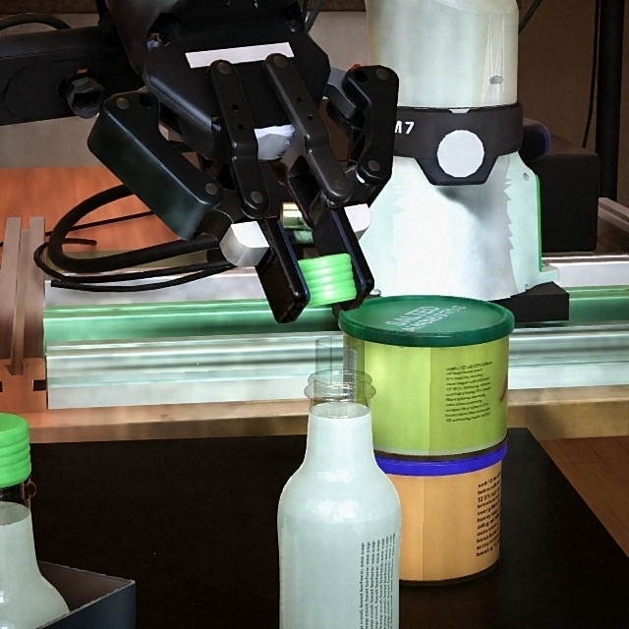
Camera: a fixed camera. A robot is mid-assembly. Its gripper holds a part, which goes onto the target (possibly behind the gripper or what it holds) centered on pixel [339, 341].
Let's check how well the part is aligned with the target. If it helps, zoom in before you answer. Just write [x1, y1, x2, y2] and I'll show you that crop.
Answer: [270, 230, 420, 380]
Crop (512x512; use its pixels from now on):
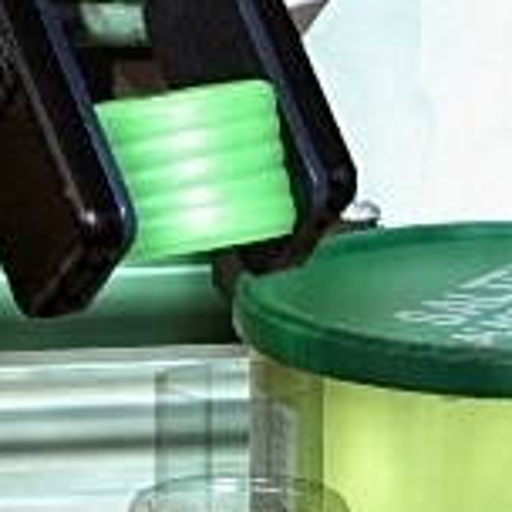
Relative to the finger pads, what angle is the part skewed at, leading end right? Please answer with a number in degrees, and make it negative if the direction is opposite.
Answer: -0.2
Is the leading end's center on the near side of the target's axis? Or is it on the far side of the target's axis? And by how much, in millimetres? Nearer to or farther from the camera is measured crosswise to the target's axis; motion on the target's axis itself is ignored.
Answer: 7.9 mm to the far side
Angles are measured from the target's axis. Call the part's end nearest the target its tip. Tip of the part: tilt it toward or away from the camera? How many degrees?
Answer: Away, 10.6°
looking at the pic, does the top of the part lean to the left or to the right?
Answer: left
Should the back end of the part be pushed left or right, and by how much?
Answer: Right, 9.2°
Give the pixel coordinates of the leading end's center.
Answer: [186, 248]
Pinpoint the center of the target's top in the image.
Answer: [238, 381]
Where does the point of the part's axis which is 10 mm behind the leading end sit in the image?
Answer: [173, 161]
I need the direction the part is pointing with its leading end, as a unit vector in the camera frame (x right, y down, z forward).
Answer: [0.16, 0.99, 0.05]
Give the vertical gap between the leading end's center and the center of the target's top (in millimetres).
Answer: 13.6
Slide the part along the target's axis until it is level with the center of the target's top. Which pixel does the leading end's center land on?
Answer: [186, 364]
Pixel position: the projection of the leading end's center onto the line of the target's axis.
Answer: [239, 264]
